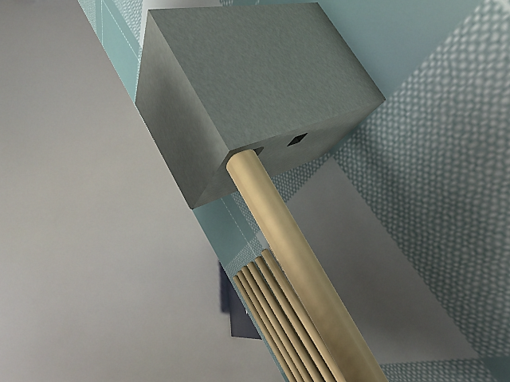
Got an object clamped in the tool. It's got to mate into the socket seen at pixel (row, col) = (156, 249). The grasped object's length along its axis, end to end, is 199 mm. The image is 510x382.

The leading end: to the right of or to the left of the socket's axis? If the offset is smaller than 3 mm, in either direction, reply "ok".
ok

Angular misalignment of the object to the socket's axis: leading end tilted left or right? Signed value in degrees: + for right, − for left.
0

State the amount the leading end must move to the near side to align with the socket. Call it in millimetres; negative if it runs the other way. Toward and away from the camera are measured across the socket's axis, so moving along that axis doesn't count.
-7.8

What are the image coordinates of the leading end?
(238, 157)

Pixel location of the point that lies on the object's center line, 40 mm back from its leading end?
(346, 345)

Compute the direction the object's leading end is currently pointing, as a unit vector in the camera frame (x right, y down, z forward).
[-0.48, -0.85, 0.20]

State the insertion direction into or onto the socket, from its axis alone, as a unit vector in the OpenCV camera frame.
[-0.49, -0.85, 0.19]

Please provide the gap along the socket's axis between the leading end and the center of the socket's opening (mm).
1.4 mm

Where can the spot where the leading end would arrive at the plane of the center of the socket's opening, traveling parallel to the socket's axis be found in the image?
(235, 151)

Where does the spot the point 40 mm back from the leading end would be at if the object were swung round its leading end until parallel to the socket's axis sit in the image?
(346, 343)
